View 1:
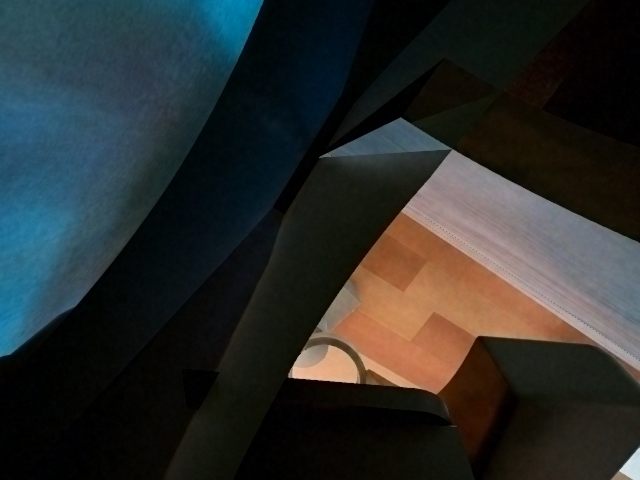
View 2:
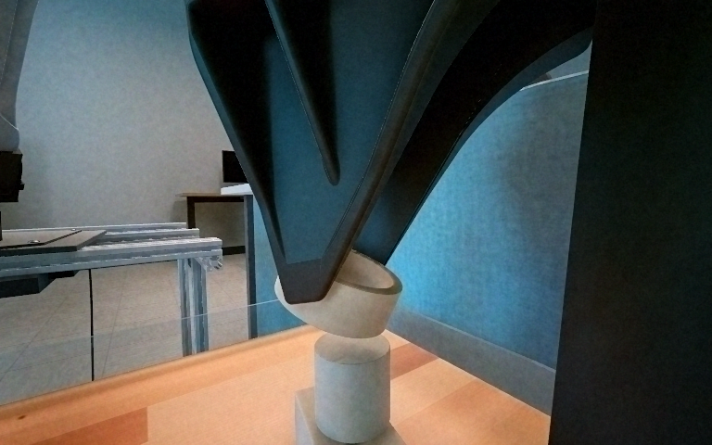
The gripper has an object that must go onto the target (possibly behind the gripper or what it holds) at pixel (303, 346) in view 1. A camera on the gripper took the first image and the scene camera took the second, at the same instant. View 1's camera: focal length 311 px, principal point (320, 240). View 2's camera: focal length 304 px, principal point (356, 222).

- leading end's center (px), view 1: (324, 372)
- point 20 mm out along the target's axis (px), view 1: (302, 369)
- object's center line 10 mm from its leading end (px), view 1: (324, 378)
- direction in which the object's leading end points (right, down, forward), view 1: [0.03, 0.14, 0.99]
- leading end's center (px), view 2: (331, 302)
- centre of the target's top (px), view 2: (352, 343)
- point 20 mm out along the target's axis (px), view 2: (351, 291)
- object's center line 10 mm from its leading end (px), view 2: (342, 276)
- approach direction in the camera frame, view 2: [0.01, 1.00, 0.07]
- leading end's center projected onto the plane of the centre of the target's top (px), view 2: (332, 356)
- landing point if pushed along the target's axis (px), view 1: (323, 350)
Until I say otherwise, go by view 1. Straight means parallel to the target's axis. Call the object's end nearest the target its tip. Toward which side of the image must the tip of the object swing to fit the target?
Left
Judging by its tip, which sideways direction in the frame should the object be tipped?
Left
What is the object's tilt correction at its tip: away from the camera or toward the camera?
The tip needs 22° toward the camera.
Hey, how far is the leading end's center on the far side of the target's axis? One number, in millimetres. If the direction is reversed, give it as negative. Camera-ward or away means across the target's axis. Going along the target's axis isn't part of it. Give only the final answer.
3
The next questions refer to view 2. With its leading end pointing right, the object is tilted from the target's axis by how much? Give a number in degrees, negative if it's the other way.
-22
